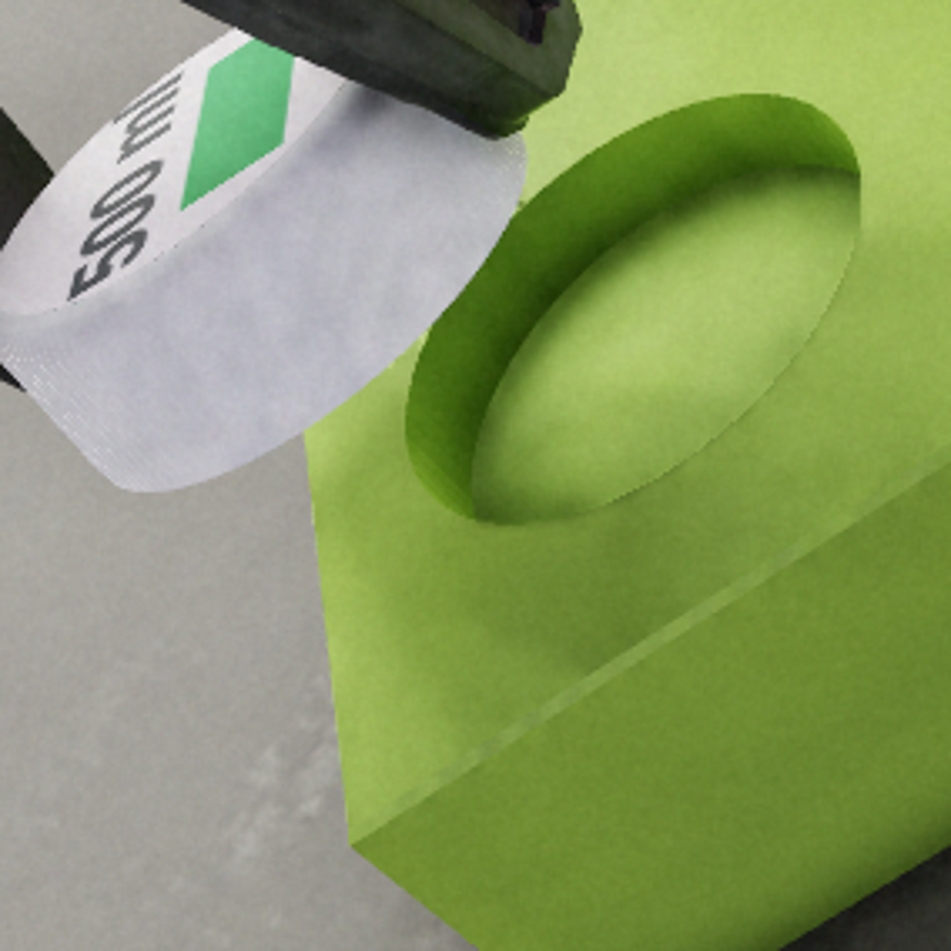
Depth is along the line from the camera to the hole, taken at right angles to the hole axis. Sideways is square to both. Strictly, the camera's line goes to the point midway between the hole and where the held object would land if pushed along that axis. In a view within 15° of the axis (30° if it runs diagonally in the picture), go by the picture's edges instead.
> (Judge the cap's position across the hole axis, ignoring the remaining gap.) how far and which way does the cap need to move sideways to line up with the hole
14.2 mm right
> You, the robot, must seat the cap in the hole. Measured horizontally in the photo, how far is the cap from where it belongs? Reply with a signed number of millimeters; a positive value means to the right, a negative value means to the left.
-14.2 mm
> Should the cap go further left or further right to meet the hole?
right
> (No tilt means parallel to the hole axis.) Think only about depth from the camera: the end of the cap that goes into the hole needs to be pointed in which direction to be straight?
Away from the camera
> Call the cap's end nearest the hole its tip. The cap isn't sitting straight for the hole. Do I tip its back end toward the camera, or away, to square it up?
Toward
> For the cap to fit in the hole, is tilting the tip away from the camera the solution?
Yes
